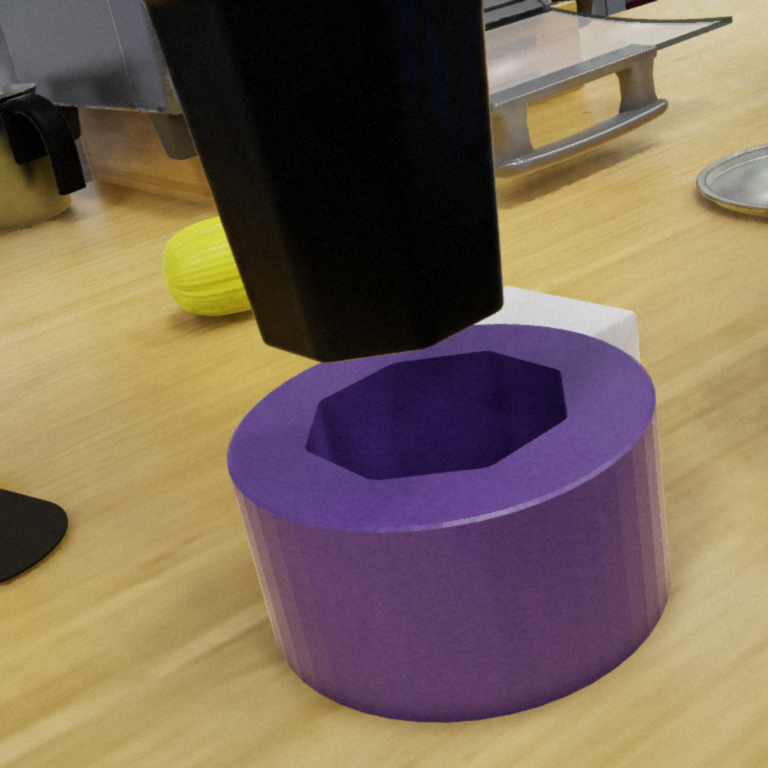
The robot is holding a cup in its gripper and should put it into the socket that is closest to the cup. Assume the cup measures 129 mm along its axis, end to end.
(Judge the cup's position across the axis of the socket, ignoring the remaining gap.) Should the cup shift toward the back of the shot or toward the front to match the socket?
Toward the back

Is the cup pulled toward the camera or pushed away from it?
pulled

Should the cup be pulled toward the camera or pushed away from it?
pushed

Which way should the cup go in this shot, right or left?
It should go right.
